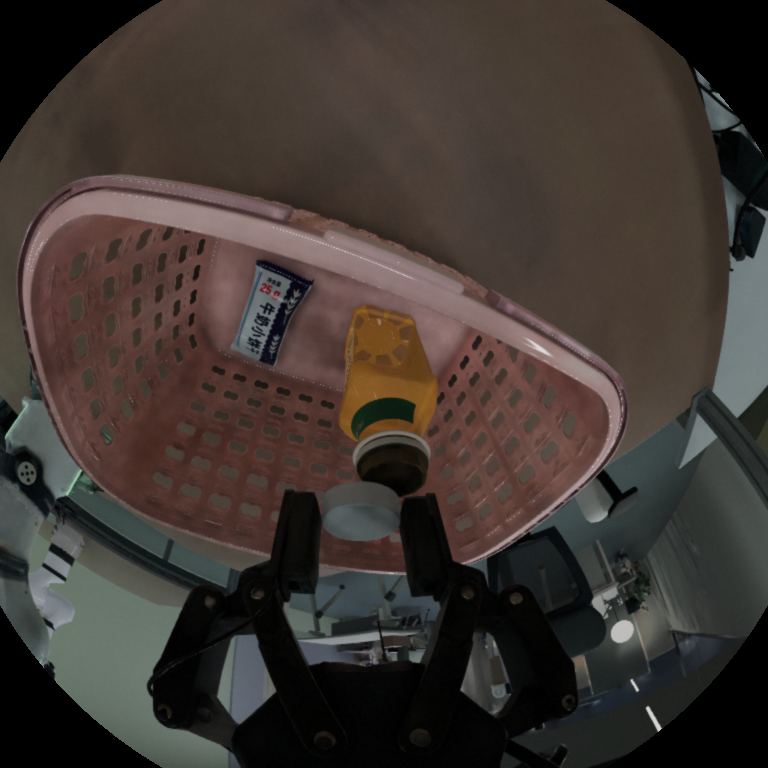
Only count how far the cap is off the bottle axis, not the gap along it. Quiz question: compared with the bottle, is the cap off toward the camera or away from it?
Away from it
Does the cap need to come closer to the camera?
Yes.
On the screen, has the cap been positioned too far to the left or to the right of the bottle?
It has been positioned too far to the left.
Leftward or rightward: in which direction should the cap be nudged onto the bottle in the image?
Rightward
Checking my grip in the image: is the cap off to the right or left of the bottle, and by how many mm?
Left, 17.5 mm
